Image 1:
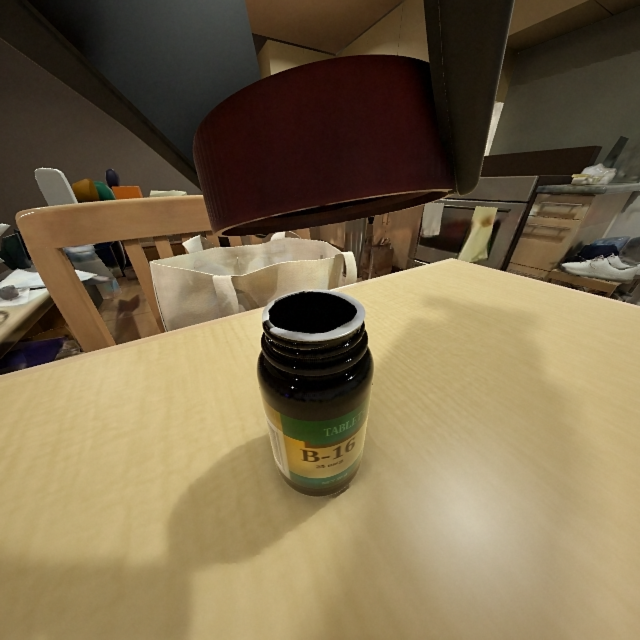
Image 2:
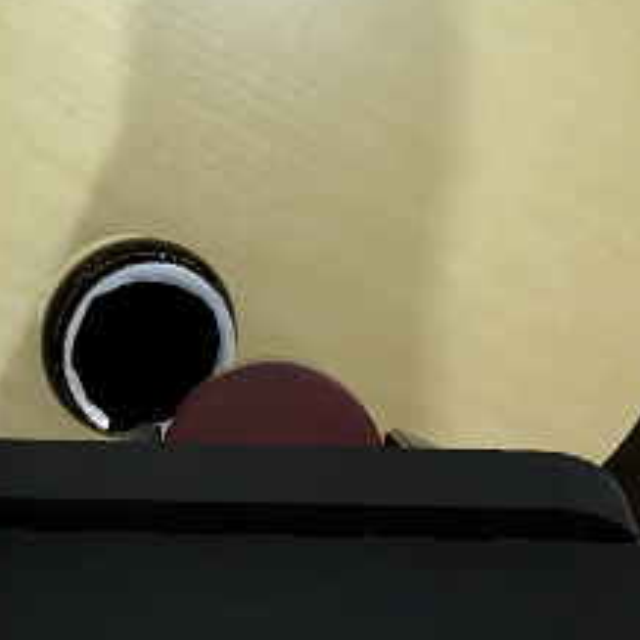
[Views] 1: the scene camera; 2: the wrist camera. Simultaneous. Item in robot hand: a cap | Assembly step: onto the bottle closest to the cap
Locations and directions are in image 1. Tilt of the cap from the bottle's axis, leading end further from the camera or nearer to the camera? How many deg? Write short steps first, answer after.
If it were straight, the cap would be seen about 83° from end-on
It's seen about 94° from end-on
Its tail end leans 94 - 83 = 11° further from the camera, so its leading end points nearer to the camera
Answer: Nearer, 11°
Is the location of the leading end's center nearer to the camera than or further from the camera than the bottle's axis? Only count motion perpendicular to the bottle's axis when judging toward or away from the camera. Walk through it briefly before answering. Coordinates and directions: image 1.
Leading end at (329, 218), bottle at (313, 309)
Gap along the axis ≈ 32.7 mm
Pushed straight on, it lands at (329, 355)
Its miss has a component of 45.6 px nearer to the camera
Scale that way ≈ 1.8 px/mm
Offset = 45.6 / 1.8 = 25.3 mm
Answer: Nearer
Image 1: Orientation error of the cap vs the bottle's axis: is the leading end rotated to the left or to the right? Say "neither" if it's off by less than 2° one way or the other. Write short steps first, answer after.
Leading end at (329, 218)
10 mm back along its center line: (321, 155)
If it were straight, that would be at (330, 151)
The difference has a component of 8.4 px to the left
At about 6.01 px/mm, that's 8.4 / 6.01 = 1.4 mm
Its tail end leans asin(1.4 / 10) = 8° that way, so its leading end points to the right
Answer: Right
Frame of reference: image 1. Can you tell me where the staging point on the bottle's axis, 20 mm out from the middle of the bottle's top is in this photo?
(311, 252)
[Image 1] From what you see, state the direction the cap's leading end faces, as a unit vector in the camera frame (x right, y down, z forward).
[0.16, 0.93, 0.33]
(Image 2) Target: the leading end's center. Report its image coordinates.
(272, 475)
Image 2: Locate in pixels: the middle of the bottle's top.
(152, 349)
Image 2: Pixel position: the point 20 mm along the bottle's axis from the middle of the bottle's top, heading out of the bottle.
(163, 363)
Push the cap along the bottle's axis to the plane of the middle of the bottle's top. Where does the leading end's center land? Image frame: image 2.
(236, 434)
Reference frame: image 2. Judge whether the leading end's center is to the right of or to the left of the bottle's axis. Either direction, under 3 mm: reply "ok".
Right
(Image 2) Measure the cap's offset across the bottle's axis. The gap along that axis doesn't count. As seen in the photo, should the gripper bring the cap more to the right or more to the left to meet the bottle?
It should bring it more to the left.
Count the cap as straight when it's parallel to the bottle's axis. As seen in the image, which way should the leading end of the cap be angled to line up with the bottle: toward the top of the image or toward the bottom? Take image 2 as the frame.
top
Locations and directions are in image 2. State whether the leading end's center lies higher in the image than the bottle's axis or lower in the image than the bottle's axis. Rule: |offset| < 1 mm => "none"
Lower
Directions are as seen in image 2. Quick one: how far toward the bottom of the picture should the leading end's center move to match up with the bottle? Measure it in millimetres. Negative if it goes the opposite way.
-18.0
